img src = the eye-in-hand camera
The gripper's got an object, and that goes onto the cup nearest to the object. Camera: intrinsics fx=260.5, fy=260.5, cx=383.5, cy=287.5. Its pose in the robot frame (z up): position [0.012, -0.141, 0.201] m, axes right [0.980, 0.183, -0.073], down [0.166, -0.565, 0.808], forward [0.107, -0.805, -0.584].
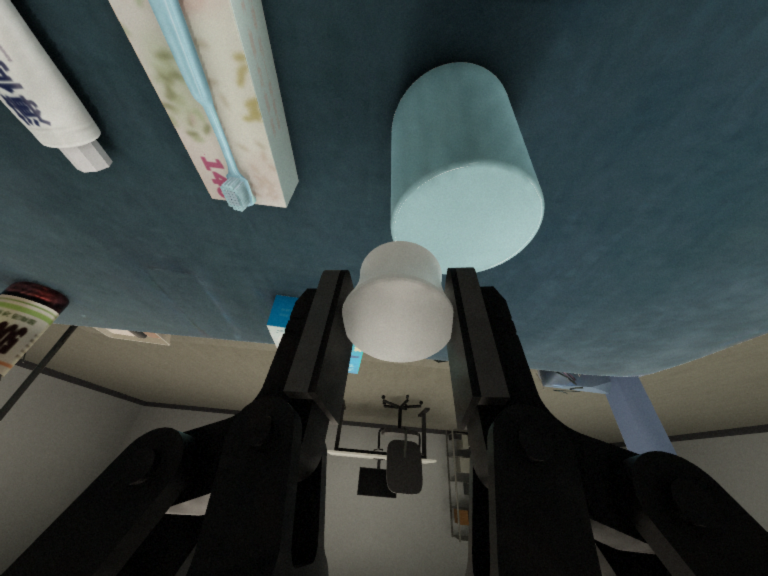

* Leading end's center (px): (400, 278)
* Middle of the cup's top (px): (462, 230)
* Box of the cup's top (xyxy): [390, 159, 545, 275]
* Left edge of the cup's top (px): (391, 238)
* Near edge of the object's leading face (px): (393, 241)
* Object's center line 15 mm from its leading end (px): (398, 306)
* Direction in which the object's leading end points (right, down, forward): [0.09, -0.58, 0.81]
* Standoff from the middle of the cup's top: 44.1 mm
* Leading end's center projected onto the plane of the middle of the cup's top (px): (403, 200)
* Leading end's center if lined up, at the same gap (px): (474, 308)

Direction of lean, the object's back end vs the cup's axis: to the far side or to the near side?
Near side

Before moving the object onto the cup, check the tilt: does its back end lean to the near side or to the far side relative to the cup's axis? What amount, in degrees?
18° to the near side

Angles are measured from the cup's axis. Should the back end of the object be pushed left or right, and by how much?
Left, 3°

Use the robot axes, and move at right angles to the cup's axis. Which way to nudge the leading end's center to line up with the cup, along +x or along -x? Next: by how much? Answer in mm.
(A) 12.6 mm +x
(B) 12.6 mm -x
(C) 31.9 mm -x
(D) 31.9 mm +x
D

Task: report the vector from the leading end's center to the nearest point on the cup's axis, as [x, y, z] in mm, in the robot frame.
[31.9, -9.9, 0.0]

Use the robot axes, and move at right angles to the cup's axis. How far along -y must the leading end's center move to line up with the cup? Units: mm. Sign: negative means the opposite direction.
9.9

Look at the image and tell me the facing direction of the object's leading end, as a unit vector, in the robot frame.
[0.08, -0.31, -0.95]

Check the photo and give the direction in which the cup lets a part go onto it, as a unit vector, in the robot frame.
[0.00, 0.00, -1.00]

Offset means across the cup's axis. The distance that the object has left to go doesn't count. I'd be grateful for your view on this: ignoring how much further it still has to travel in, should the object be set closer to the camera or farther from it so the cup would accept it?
farther

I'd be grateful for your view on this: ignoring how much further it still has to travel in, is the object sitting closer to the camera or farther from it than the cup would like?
closer

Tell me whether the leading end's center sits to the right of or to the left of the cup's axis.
Left

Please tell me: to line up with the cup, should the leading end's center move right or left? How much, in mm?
25.7 mm right
